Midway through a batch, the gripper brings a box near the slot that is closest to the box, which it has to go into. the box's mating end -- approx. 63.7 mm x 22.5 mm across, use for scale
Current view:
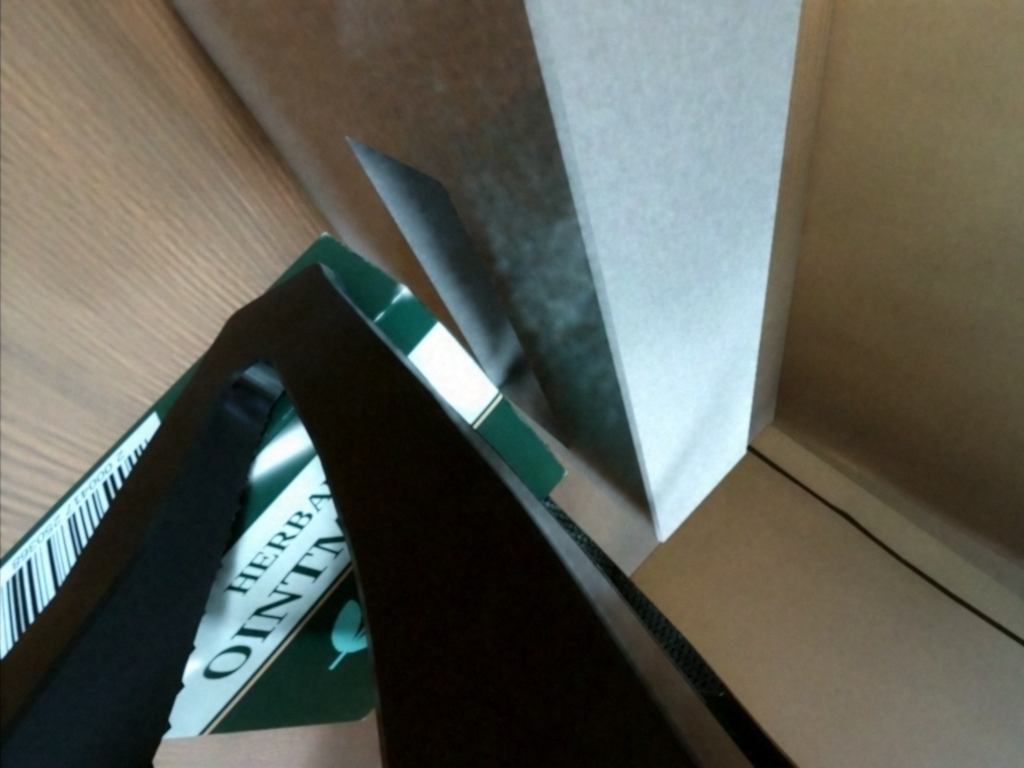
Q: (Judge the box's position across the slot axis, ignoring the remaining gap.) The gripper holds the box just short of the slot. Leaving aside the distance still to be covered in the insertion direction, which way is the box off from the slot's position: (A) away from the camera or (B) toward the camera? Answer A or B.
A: B

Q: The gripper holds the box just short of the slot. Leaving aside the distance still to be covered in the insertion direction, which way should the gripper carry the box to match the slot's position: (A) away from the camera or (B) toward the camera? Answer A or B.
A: A

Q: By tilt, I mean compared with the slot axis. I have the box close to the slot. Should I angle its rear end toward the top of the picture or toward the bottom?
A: Top

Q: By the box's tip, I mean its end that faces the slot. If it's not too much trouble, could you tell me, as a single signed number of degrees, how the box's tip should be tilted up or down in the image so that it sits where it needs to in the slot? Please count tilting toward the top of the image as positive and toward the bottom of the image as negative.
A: -7°

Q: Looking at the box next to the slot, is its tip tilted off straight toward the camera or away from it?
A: Its tip is tilted off toward the camera.

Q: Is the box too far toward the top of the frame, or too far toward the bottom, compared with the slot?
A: Too far toward the bottom
